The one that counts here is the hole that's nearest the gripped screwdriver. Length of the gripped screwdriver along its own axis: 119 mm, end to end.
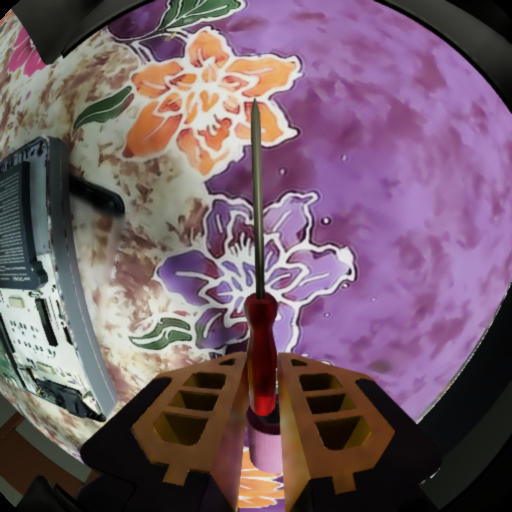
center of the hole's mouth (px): (275, 413)
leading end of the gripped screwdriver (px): (262, 410)
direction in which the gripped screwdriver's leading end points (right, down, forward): [0.03, 0.96, 0.28]
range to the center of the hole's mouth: 12.2 cm
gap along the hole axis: 6.1 mm
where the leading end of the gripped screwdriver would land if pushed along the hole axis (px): (263, 418)
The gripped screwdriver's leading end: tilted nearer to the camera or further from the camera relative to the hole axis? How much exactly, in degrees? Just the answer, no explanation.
further, 5°
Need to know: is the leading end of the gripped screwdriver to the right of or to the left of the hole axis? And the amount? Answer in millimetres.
left, 6.0 mm
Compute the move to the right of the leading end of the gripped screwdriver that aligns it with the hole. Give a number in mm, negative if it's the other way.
6.0
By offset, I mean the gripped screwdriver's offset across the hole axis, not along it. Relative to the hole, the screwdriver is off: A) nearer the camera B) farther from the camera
A
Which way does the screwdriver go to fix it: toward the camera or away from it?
Away from the camera, 3.5 mm.
